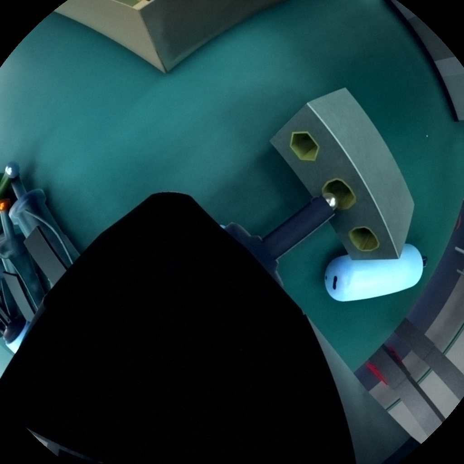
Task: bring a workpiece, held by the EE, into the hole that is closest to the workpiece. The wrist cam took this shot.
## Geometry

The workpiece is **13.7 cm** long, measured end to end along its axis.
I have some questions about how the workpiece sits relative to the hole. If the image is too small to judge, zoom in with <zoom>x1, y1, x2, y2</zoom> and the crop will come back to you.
<zoom>250, 150, 370, 270</zoom>
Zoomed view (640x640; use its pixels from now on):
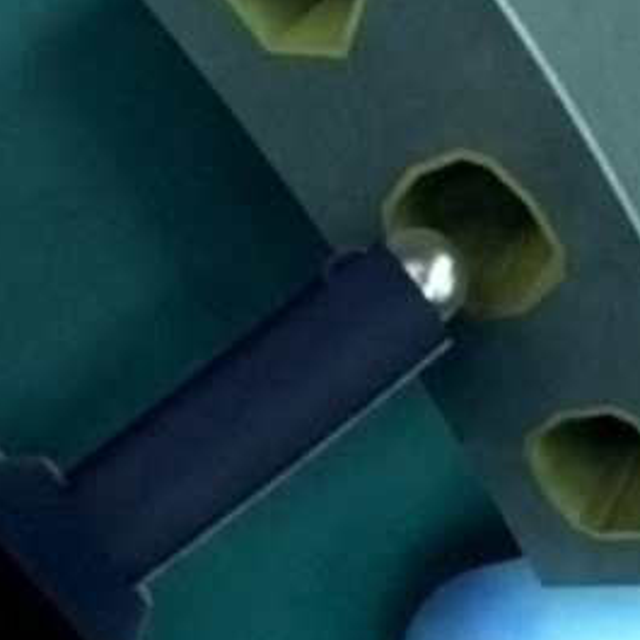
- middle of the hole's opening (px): (470, 239)
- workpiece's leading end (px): (455, 248)
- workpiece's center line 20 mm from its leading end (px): (256, 409)
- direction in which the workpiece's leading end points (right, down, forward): [0.77, -0.61, -0.20]
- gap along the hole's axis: 2.1 mm
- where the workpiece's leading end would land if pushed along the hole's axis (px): (466, 234)
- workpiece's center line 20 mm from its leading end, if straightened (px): (324, 415)

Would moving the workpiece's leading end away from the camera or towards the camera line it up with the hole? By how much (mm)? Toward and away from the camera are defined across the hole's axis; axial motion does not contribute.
0.2 mm away

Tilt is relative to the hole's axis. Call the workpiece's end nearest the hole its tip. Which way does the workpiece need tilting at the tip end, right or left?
Left

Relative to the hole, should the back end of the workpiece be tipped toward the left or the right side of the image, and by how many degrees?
Toward the right side, 12 degrees

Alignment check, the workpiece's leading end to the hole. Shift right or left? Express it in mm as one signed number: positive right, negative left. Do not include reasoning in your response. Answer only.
0.5

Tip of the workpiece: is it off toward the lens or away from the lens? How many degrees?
Toward the lens, 27°
